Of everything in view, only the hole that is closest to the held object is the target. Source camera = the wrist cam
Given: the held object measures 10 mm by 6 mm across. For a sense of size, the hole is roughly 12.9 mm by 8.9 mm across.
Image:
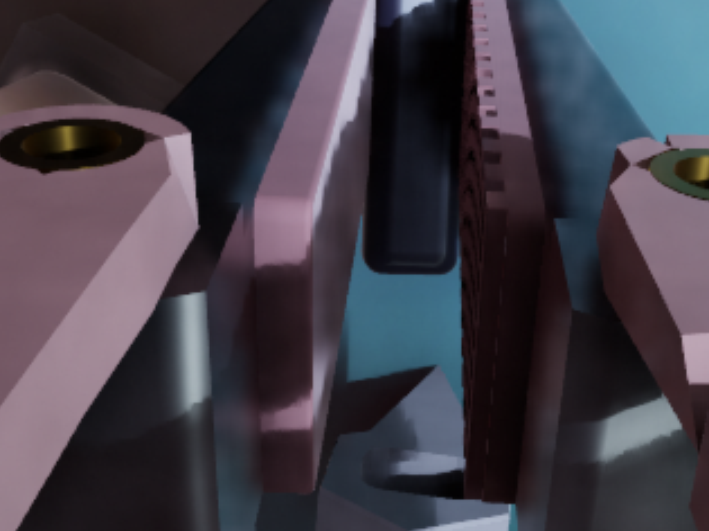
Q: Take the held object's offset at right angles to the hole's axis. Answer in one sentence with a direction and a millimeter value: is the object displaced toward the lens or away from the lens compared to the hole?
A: It is displaced 4 mm away from the lens.
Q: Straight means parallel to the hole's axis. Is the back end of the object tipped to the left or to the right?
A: left
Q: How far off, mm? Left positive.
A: 4 mm
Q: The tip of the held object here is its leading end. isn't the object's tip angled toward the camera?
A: yes
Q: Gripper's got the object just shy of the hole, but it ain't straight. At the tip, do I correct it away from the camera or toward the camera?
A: Away
